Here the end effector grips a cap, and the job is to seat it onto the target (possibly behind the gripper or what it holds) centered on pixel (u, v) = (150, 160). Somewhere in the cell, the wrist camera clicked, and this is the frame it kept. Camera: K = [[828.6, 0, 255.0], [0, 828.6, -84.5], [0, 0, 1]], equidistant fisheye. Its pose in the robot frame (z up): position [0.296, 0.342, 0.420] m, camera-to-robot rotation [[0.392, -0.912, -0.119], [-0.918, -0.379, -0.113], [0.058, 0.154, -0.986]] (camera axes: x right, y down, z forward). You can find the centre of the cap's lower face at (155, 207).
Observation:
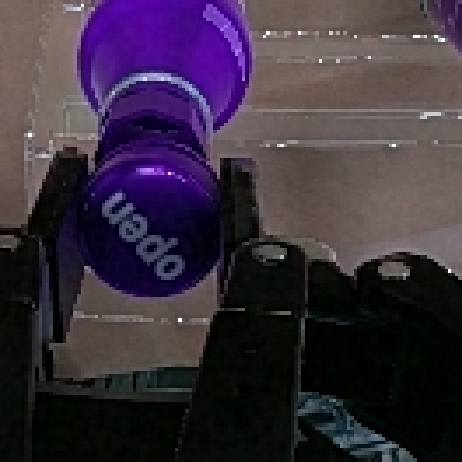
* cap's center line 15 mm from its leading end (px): (149, 229)
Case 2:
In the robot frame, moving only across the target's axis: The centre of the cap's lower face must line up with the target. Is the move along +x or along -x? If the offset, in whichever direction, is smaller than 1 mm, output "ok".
+x
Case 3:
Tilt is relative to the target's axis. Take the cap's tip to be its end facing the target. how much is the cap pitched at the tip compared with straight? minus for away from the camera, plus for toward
-12°
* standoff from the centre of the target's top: 6.6 mm
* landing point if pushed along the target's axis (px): (157, 192)
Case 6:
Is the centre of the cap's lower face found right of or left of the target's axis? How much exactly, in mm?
right, 2.1 mm
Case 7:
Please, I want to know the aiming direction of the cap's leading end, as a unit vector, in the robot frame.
[-0.19, -0.10, -0.98]
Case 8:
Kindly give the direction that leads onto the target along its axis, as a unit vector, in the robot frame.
[0.00, 0.00, -1.00]
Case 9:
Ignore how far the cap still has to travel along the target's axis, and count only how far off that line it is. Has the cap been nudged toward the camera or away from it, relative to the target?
Away from it
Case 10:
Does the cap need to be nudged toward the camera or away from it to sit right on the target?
Toward it
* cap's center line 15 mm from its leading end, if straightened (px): (151, 244)
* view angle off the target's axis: 26°
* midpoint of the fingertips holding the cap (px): (155, 201)
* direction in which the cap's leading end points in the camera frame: [-0.04, 0.06, 1.00]
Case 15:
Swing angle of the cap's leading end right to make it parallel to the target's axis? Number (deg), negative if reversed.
-3
